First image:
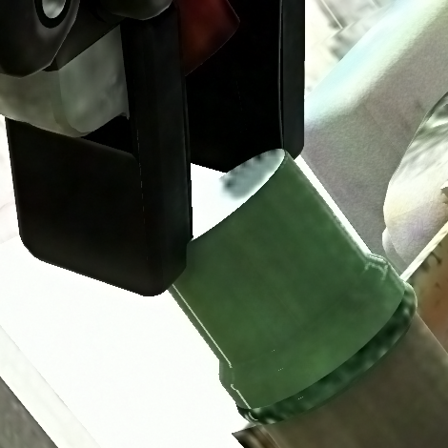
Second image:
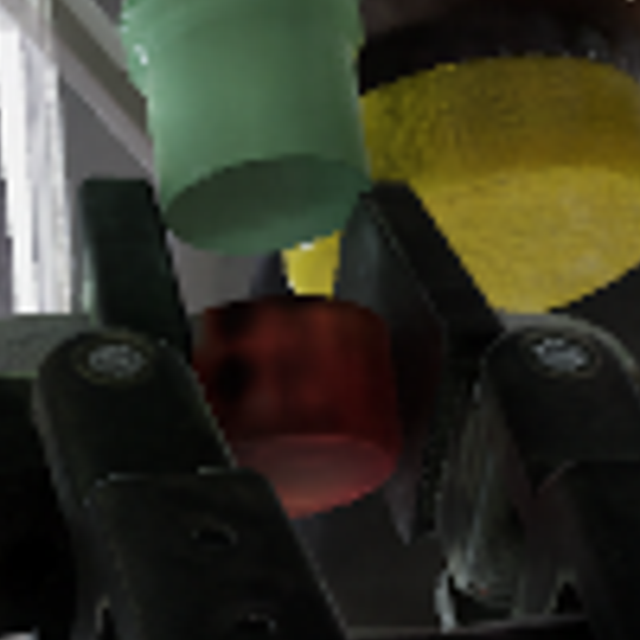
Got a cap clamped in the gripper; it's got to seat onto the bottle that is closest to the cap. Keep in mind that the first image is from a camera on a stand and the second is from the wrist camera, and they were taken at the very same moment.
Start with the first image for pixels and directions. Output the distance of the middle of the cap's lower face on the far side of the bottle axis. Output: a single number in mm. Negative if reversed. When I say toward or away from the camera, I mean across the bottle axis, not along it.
0
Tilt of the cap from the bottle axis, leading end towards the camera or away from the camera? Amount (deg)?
2° away
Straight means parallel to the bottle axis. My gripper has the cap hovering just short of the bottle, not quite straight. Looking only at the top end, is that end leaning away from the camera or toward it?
Toward the camera.
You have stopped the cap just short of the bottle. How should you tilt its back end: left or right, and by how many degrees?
Left, 4°
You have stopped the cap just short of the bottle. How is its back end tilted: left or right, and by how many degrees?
Right, 4°
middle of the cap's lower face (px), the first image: [157, 75]
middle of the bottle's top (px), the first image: [213, 203]
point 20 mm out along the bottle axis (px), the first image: [114, 71]
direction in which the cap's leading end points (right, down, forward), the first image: [0.55, 0.78, 0.29]
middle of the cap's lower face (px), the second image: [264, 351]
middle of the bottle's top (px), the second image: [269, 208]
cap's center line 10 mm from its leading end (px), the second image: [275, 446]
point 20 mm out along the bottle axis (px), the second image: [294, 392]
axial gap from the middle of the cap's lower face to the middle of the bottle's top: 16 mm
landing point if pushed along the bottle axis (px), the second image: [244, 198]
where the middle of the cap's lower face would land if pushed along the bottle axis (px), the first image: [238, 183]
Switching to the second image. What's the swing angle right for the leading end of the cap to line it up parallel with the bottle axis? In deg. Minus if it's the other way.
-1
